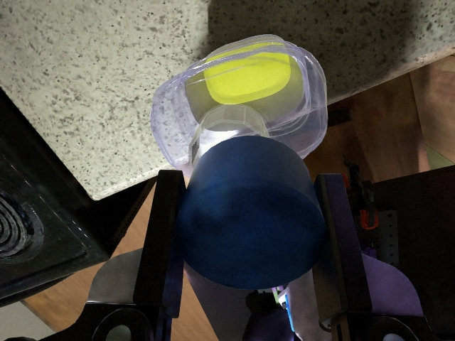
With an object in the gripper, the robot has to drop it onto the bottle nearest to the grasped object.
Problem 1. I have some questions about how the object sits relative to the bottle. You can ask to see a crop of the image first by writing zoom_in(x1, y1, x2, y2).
zoom_in(170, 30, 420, 280)
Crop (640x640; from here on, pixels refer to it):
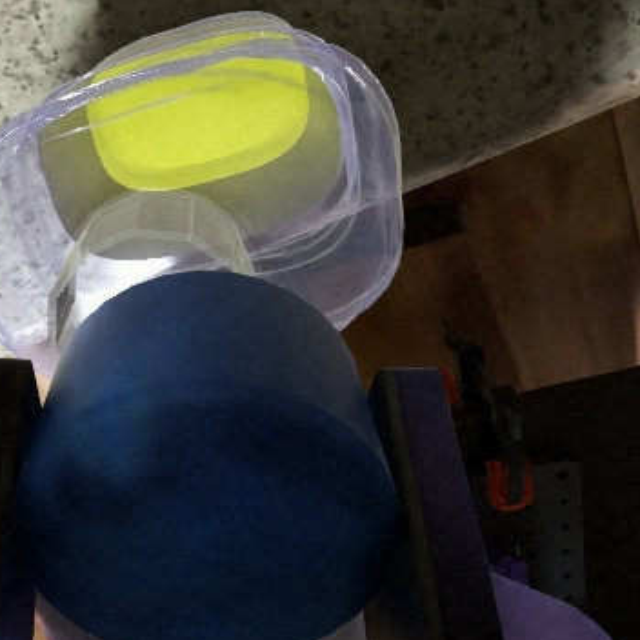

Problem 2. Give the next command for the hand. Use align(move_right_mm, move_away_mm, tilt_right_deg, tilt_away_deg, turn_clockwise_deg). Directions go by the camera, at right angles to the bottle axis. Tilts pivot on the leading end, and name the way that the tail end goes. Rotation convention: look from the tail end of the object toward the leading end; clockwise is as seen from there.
align(-8.5, 0.4, 0, -4, 0)
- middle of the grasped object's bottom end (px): [204, 404]
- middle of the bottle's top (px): [152, 331]
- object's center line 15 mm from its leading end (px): [203, 477]
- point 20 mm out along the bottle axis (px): [144, 392]
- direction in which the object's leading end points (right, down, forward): [0.07, -0.53, 0.84]
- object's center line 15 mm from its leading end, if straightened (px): [204, 469]
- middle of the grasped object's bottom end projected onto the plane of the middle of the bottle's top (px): [203, 333]
